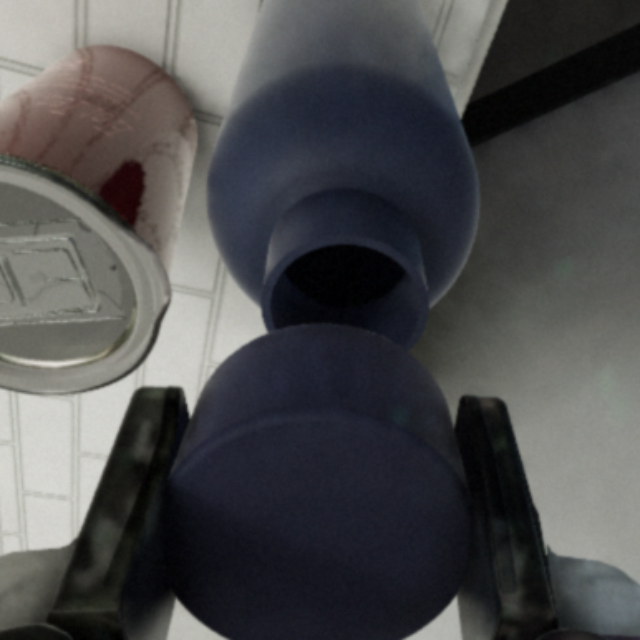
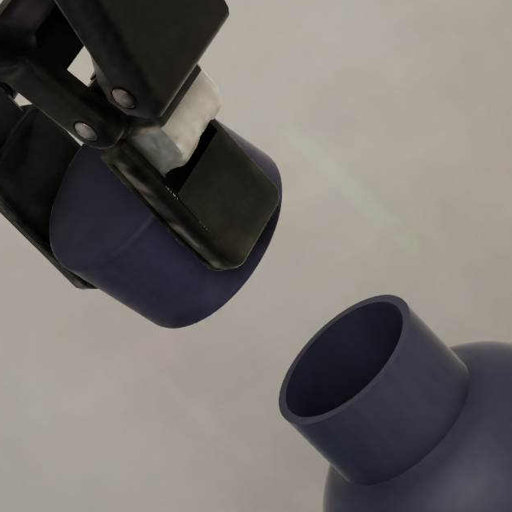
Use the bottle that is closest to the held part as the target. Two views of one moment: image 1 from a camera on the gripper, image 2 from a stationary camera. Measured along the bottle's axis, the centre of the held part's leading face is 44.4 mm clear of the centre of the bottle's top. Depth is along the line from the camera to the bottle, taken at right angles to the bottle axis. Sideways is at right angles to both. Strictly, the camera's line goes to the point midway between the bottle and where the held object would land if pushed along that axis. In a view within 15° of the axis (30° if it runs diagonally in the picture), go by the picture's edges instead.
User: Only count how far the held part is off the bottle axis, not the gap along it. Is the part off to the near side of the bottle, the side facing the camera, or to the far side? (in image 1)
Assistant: near

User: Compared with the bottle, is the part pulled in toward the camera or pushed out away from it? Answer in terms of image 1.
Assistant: Pulled in

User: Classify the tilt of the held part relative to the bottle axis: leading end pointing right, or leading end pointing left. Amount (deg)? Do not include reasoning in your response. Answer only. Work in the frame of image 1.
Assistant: right, 0.8°

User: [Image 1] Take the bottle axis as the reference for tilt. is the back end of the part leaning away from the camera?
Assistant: no

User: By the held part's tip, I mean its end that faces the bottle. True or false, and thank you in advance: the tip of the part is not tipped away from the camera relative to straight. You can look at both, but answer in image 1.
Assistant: False

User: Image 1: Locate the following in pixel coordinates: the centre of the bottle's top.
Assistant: x=345, y=311

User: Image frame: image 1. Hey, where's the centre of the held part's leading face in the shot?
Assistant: x=324, y=440

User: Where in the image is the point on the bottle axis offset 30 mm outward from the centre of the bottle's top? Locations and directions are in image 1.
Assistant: x=346, y=404

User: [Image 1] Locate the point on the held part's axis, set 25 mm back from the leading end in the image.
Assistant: x=318, y=540

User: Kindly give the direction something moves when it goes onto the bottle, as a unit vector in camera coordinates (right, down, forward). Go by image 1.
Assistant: [-0.06, -0.67, 0.74]

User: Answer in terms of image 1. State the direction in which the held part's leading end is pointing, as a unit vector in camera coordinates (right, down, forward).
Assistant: [-0.06, -0.49, 0.87]

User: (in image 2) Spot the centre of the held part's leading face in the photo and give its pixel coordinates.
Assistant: x=213, y=240

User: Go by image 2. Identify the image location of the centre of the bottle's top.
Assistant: x=343, y=358

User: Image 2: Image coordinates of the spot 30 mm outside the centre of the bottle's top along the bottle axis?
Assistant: x=255, y=269

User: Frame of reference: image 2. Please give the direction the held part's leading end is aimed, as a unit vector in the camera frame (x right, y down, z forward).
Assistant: [0.70, 0.48, 0.53]

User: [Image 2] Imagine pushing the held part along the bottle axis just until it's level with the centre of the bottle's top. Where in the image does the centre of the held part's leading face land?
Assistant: x=345, y=374

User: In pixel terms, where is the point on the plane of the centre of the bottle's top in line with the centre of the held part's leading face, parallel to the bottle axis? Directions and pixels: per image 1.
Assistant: x=327, y=291
